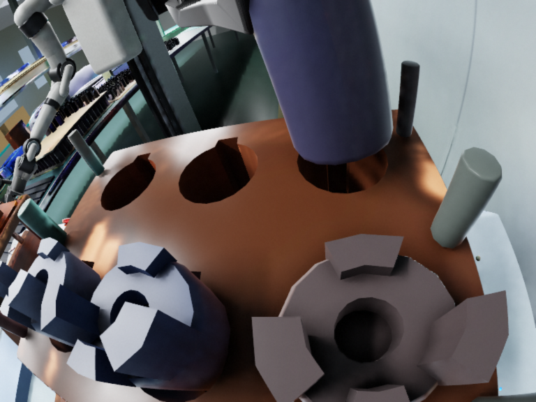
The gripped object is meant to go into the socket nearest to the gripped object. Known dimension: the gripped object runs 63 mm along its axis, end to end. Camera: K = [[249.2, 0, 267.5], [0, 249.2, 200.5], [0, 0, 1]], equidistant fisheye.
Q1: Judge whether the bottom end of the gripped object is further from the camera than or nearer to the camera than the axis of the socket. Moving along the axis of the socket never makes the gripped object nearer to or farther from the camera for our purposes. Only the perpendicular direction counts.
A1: Nearer
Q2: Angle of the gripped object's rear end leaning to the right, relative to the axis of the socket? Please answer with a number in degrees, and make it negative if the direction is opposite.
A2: -9
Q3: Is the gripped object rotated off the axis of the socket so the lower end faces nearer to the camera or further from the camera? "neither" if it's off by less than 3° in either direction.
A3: Nearer
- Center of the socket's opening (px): (341, 153)
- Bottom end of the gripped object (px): (343, 138)
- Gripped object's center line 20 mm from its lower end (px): (328, 72)
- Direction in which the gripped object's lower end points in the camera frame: [0.33, 0.73, 0.60]
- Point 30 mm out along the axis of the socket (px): (336, 63)
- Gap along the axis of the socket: 7.6 mm
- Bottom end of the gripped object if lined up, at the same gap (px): (341, 134)
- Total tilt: 11°
